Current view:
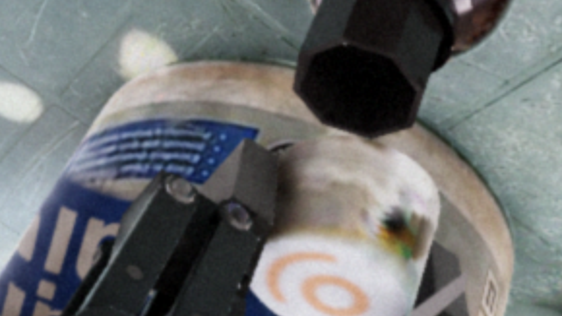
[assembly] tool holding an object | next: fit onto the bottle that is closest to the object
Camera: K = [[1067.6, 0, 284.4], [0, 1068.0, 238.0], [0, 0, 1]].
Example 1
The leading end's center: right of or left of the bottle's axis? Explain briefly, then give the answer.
Leading end at x=353, y=196, bottle at x=356, y=90
Gap along the axis ≈ 23.1 mm
Pushed straight on, it lands at x=385, y=105
Its miss has a component of 31.5 px right
Scale that way ≈ 5.24 px/mm
Offset = 31.5 / 5.24 = 6.0 mm
Final answer: right
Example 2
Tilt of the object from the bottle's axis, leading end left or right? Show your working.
Leading end at x=353, y=196
20 mm back along its center line: x=327, y=286
If it were straight, that would be at x=323, y=285
The difference has a component of 3.8 px right
At about 5.94 px/mm, that's 3.8 / 5.94 = 0.6 mm
Its back end leans asin(0.6 / 20) = 2° that way, so its leading end points left
Final answer: left
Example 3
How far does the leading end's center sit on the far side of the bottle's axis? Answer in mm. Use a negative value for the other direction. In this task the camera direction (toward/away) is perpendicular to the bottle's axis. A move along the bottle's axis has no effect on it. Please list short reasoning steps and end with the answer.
Leading end at x=353, y=196, bottle at x=356, y=90
Gap along the axis ≈ 23.1 mm
Pushed straight on, it lands at x=385, y=105
Its miss has a component of 4.5 px away from the camera
Scale that way ≈ 3.6 px/mm
Offset = 4.5 / 3.6 = 1.2 mm
Final answer: 1.2
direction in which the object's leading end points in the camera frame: [0.26, -0.78, 0.57]
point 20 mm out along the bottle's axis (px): x=328, y=167
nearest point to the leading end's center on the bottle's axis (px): x=323, y=180
